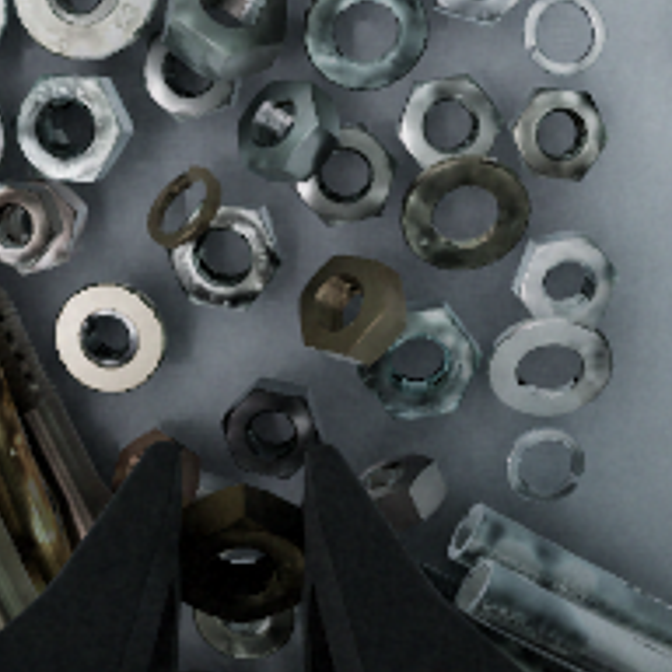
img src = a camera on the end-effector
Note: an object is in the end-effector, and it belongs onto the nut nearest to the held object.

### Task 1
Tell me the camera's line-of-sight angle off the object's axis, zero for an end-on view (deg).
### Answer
42°
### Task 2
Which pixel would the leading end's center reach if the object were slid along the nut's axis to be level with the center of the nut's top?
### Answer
(265, 459)
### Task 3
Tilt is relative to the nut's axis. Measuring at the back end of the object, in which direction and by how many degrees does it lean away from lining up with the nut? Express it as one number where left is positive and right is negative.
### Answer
-12°
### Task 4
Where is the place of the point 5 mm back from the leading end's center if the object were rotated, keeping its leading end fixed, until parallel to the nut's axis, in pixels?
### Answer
(235, 554)
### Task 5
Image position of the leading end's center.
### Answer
(241, 535)
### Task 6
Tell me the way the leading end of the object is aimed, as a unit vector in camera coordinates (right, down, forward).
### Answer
[-0.01, -0.34, 0.94]
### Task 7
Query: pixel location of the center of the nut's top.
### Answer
(271, 435)
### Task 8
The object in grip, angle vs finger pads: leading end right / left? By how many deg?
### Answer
Left, 1°
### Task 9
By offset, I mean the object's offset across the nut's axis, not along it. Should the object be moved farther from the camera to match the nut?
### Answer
No
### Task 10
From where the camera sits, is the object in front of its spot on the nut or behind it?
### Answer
behind
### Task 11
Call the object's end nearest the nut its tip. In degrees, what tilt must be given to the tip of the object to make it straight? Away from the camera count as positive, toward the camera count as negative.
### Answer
+13°
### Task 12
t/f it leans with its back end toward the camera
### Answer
false
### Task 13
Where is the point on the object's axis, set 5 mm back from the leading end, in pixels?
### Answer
(242, 564)
